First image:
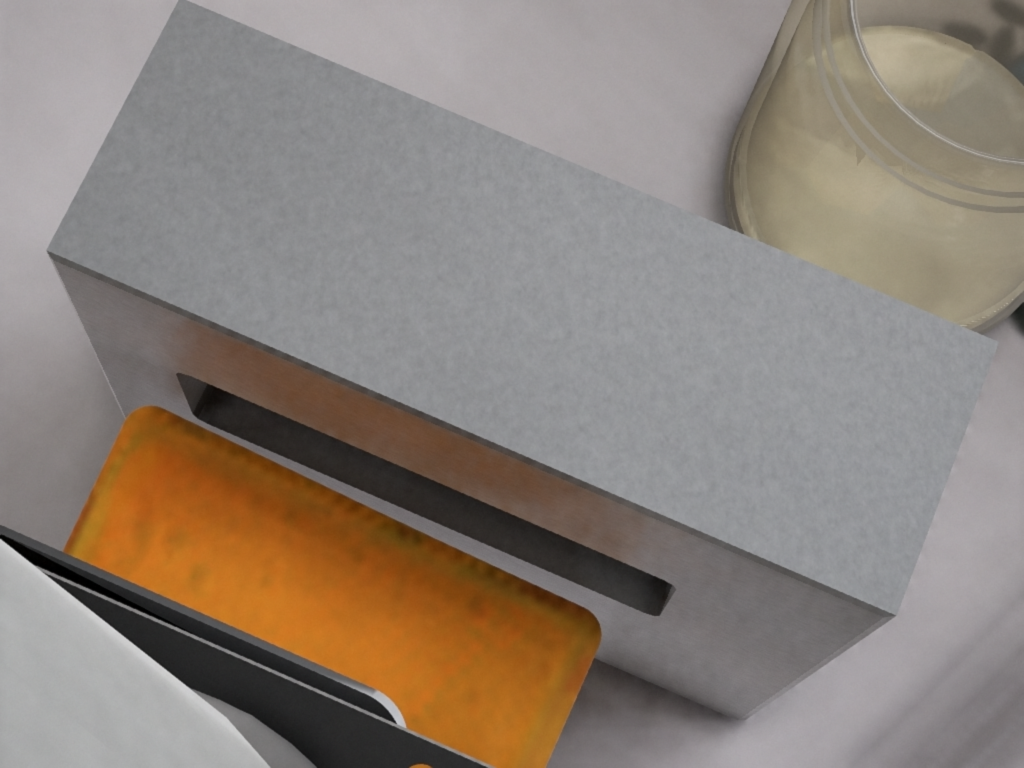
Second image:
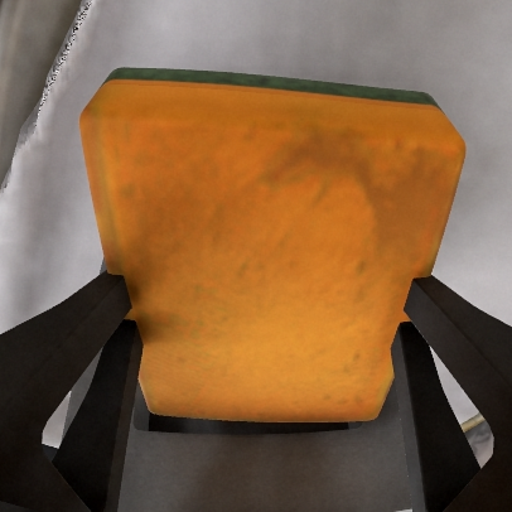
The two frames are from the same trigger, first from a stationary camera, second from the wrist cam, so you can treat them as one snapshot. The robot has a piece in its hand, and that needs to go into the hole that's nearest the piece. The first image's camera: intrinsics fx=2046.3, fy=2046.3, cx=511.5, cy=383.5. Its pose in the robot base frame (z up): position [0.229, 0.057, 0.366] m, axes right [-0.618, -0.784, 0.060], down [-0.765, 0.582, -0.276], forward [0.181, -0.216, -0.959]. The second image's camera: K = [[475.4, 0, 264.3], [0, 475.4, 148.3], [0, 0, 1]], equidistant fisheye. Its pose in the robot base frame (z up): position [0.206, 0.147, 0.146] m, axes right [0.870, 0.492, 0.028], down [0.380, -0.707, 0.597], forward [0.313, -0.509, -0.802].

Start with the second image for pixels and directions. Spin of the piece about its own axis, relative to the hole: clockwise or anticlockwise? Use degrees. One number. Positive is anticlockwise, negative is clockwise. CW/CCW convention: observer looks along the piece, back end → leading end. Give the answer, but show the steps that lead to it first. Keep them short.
Across its leading end, its midline runs from (156, 388) to (370, 394)
Matched to the hole, that would run from (155, 392) to (369, 390)
So it's rolled about 2° clockwise
So: -2
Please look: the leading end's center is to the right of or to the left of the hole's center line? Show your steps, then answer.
Leading end at (263, 395), hole at (247, 399)
Gap along the axis ≈ 5.0 mm
Pushed straight in, it lands at (263, 401)
Its miss has a component of 16.3 px to the right
Scale that way ≈ 3.03 px/mm
Offset = 16.3 / 3.03 = 5.4 mm
So: right
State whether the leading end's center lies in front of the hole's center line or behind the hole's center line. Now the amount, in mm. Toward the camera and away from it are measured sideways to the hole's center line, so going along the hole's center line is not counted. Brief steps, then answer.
The second image: leading end at (263, 395), hole at (247, 399)
The first image: leading end at (375, 513), hole at (424, 497)
Let g be the gap along the axis, d the offset away from the second image's camera, and s the offset to the right in the second image
s ≈ 5.4 mm
In the second image it looks 1.2 mm out along the axis: 0.39 g + 0.92 d - 0.04 s = 1.2
In the first image it looks 4.8 mm out along the axis: 0.98 g + 0.21 d + 0.01 s = 4.8
Solving: g = 5.0 mm, d = -0.6 mm
So: in front, 0.6 mm
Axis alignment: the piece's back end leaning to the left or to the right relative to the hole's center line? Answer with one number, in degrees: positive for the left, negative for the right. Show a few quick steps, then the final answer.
Leading end at (263, 395)
50 mm back along its center line: (270, 296)
If it were straight, that would be at (266, 313)
The difference has a component of 4.5 px to the right
At about 4.12 px/mm, that's 4.5 / 4.12 = 1.1 mm
Its back end leans asin(1.1 / 50) = 1° that way, so its leading end points to the left
So: -1
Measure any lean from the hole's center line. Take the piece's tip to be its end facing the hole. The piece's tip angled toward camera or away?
toward
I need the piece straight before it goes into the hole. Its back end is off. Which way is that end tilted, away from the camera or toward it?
Away from the camera.
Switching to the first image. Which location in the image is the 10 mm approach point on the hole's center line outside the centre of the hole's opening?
(395, 561)
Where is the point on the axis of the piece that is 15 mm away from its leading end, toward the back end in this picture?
(329, 609)
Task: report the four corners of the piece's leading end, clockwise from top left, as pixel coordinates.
(142, 397), (607, 613), (592, 621), (160, 420)
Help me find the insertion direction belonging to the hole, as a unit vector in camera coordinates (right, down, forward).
[0.39, -0.88, 0.28]
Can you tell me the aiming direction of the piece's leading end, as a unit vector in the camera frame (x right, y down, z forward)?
[0.42, -0.89, 0.17]
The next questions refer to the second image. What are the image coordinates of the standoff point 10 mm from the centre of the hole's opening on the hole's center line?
(246, 387)
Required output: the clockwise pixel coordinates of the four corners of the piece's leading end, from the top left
(161, 362), (366, 368), (374, 422), (151, 416)
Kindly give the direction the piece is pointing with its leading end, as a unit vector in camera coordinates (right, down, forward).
[-0.03, 0.86, 0.51]
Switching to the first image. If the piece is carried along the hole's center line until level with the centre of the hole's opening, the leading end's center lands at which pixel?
(389, 481)
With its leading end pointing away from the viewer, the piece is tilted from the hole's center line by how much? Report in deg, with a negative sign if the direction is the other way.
-6
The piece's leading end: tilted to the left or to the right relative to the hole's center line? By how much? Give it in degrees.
right, 1 degree
